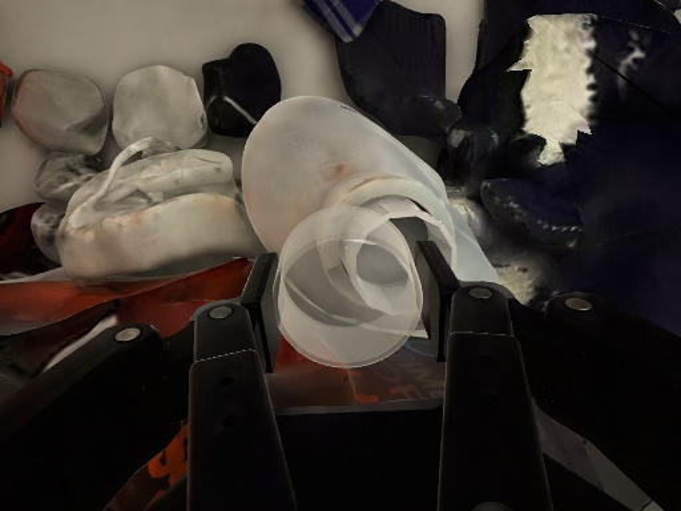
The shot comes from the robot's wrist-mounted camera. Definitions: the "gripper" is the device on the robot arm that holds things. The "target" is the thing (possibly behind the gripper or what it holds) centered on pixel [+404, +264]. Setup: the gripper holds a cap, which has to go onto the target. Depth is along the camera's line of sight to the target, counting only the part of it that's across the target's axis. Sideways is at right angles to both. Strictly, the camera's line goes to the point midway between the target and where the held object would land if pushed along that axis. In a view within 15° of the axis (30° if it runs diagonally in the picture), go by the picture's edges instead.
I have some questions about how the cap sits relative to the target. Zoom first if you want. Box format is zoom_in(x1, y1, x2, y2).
zoom_in(170, 0, 590, 420)
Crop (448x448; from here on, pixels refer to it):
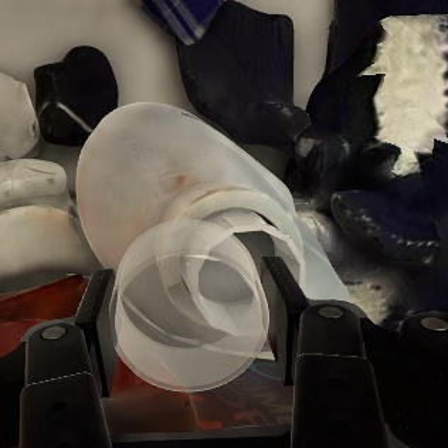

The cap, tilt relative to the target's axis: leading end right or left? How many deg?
7° right

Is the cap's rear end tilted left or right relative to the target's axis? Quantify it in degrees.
7° left

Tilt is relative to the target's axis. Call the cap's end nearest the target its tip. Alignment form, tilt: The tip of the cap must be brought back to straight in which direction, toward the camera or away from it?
The tip must be brought back 2° away from the camera.

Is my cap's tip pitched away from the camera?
No.

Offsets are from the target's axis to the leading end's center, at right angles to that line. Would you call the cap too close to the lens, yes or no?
Yes
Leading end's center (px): [187, 288]
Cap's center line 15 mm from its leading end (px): [188, 308]
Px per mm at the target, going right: 3.0
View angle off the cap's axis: 24°
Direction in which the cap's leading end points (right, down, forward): [-0.02, -0.37, 0.93]
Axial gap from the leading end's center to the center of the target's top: 5.4 mm
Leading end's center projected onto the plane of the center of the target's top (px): [185, 283]
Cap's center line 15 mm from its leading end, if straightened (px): [193, 304]
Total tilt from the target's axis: 7°
